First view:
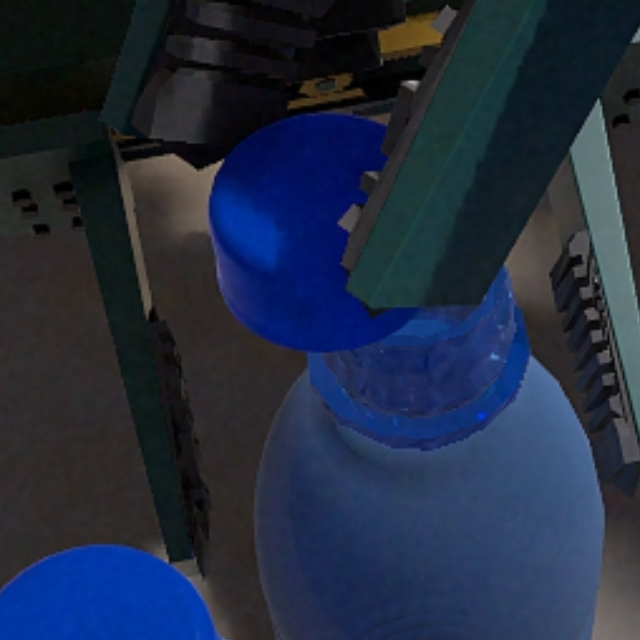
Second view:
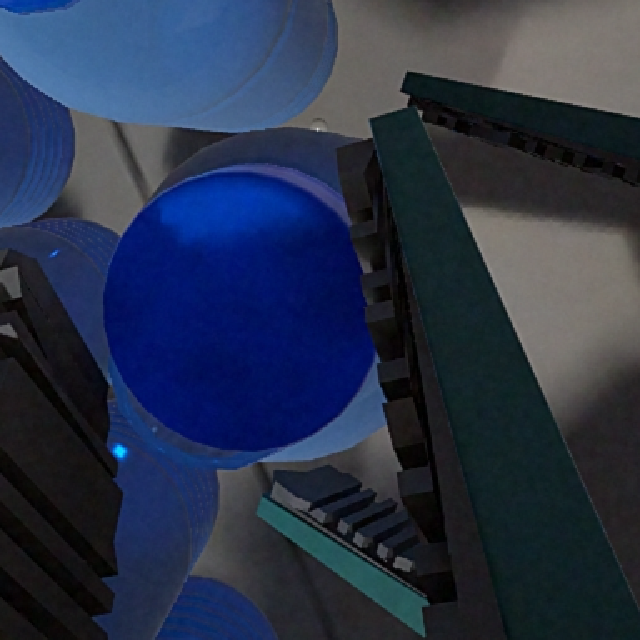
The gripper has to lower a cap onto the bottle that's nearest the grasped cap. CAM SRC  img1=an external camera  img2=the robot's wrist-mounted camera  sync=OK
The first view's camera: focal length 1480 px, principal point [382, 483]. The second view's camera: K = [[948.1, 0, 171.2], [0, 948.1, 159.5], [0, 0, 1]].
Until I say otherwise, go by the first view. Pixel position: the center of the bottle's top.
[412, 273]
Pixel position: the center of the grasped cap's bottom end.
[329, 262]
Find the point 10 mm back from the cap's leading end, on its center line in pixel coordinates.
[322, 210]
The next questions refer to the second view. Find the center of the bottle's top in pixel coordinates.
[207, 366]
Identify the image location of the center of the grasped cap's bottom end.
[255, 293]
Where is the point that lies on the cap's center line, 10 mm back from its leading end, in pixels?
[240, 308]
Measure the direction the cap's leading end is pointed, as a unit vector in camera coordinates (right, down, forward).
[0.25, -0.01, 0.97]
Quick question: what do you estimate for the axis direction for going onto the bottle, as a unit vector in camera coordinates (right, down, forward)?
[0.25, -0.01, 0.97]
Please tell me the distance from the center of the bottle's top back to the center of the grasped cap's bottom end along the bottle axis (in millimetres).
1.9
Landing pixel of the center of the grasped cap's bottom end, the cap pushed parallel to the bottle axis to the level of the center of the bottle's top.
[258, 291]
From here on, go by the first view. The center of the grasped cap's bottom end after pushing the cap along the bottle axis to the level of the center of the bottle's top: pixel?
[330, 272]
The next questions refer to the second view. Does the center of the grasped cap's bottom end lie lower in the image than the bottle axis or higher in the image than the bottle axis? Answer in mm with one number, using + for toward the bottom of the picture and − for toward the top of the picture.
-8.9
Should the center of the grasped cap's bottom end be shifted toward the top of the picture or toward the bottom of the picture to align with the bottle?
down
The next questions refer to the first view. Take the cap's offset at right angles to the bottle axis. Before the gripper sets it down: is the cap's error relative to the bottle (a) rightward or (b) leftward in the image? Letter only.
b
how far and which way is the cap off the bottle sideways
10.6 mm left
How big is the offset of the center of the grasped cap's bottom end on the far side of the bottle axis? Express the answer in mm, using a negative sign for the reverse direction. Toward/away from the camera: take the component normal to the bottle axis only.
1.5
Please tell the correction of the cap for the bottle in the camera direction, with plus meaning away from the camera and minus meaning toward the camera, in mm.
-1.5 mm
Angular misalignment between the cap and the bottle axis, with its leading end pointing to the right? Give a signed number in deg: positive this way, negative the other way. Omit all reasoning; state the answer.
0
